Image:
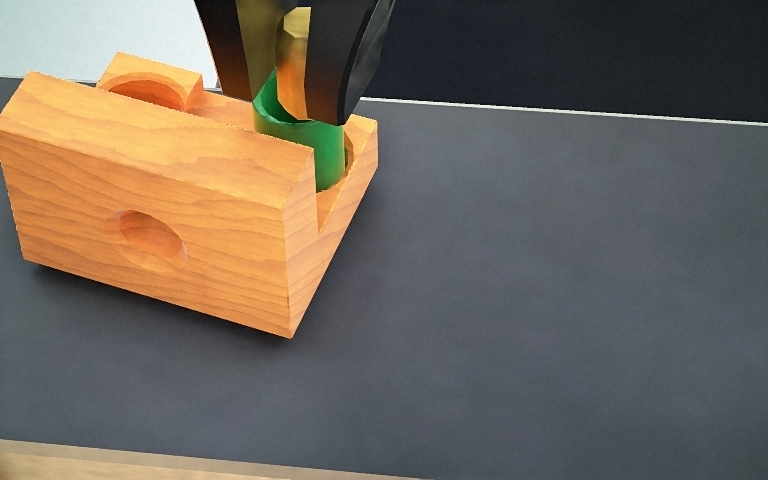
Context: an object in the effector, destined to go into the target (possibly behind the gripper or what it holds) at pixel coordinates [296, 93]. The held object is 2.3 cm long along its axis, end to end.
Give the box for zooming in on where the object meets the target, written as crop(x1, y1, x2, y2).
crop(210, 0, 430, 220)
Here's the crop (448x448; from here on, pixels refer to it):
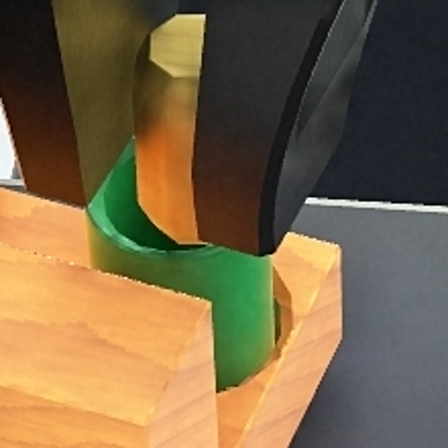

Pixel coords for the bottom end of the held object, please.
[198, 213]

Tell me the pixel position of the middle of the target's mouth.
[176, 189]

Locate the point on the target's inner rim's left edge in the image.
[96, 194]

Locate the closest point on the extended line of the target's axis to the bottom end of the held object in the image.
[174, 171]

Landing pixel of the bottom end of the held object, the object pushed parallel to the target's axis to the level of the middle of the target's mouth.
[199, 232]

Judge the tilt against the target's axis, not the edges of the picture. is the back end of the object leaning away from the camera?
no

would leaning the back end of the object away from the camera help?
yes

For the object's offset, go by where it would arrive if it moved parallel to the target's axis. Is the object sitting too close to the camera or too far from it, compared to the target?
Too close
